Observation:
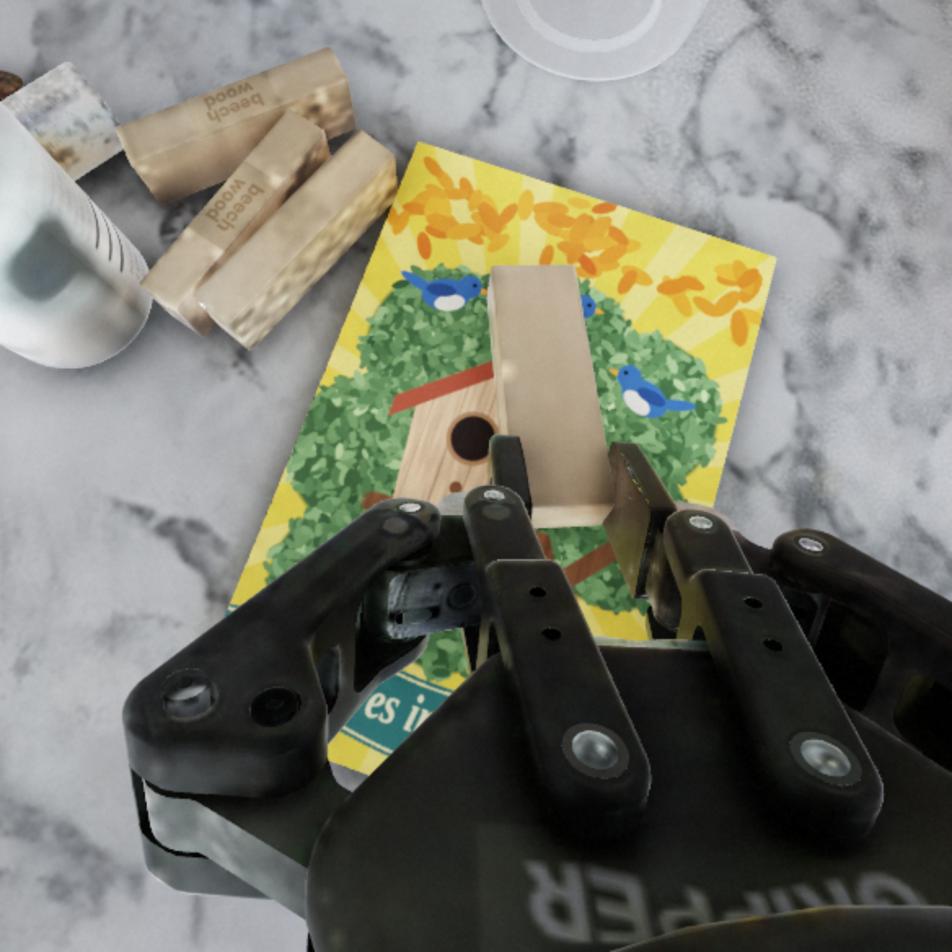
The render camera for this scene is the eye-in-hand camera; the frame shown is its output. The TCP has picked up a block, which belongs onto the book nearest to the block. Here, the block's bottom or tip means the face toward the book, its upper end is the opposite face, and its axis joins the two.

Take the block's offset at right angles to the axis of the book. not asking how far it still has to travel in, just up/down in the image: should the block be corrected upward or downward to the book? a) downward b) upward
a
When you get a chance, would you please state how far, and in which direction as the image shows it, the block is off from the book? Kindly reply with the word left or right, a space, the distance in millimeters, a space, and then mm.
right 7 mm
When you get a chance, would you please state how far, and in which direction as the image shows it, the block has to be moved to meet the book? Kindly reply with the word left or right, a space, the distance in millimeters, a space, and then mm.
left 7 mm
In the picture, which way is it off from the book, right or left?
right
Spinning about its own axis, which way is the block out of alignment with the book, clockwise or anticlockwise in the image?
It's out anticlockwise.
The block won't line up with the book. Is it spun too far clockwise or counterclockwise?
It's spun 21.7° too far counterclockwise.
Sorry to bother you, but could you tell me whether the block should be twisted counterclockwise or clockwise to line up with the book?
Clockwise
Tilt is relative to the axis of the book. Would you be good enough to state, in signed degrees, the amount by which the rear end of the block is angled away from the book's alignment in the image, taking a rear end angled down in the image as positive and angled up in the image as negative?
-14.8°
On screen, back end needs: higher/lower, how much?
Lower, 14.8°
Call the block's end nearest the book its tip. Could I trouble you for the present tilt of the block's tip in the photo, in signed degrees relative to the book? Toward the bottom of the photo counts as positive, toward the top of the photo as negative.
+14.8°
